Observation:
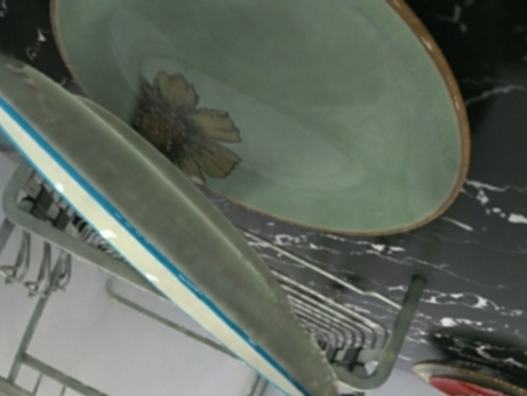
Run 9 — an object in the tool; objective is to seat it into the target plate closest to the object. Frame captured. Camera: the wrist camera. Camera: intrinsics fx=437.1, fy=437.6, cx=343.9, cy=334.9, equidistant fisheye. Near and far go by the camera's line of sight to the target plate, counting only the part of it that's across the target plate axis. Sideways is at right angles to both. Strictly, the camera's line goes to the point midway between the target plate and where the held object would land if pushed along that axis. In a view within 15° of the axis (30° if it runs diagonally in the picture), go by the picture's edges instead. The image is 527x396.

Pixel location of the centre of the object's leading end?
(172, 218)
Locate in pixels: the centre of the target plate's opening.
(231, 114)
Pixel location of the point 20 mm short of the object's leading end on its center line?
(139, 254)
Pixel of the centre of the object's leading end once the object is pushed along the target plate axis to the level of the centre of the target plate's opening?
(230, 124)
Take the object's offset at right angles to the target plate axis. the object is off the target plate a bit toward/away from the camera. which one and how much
away, 8.5 mm
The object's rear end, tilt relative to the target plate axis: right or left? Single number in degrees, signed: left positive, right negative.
14
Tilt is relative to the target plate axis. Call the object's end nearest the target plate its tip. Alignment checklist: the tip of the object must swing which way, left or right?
left
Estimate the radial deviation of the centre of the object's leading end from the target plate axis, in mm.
8.6 mm
